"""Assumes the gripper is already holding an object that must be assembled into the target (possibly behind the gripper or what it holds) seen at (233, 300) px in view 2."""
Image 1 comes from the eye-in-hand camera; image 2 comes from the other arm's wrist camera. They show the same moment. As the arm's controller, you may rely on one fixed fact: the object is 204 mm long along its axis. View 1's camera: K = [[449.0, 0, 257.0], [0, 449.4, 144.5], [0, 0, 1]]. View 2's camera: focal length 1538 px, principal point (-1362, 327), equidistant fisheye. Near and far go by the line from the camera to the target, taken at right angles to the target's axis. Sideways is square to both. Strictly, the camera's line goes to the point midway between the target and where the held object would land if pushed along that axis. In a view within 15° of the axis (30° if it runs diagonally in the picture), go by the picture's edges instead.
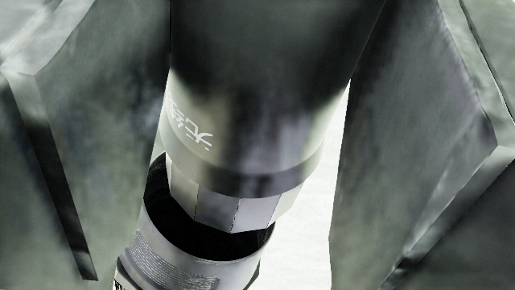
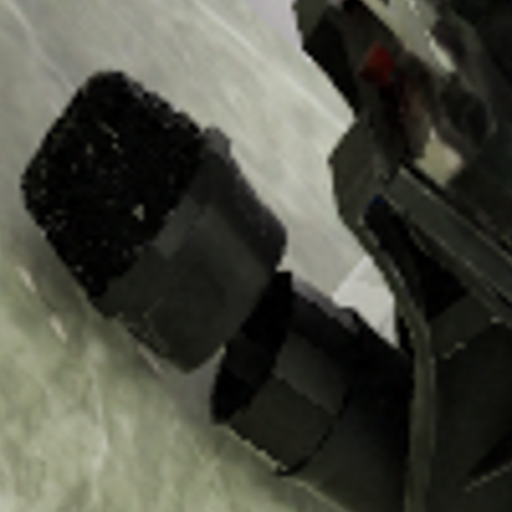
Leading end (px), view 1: (233, 171)
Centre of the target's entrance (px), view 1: (212, 198)
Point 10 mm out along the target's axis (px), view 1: (223, 178)
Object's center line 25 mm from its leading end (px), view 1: (246, 115)
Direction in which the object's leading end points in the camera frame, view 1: [-0.16, 0.58, 0.80]
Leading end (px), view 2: (250, 347)
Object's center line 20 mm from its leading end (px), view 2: (313, 389)
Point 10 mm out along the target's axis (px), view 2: (261, 331)
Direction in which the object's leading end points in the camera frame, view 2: [-0.72, -0.45, 0.53]
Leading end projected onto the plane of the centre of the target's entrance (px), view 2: (222, 316)
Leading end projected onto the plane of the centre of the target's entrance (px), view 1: (222, 191)

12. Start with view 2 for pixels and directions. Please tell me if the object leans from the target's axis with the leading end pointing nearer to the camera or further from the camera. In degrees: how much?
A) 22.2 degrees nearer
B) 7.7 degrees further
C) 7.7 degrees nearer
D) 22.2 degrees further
C

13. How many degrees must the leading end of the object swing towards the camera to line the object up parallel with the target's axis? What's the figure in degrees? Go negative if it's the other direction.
-7.7

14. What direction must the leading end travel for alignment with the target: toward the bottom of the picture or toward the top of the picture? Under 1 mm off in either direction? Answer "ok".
Up

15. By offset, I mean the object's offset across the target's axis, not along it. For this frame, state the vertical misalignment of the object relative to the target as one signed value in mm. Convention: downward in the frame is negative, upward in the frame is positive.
-4 mm

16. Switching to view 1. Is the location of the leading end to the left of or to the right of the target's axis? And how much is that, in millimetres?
2 mm right

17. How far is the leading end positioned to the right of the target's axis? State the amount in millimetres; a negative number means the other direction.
2
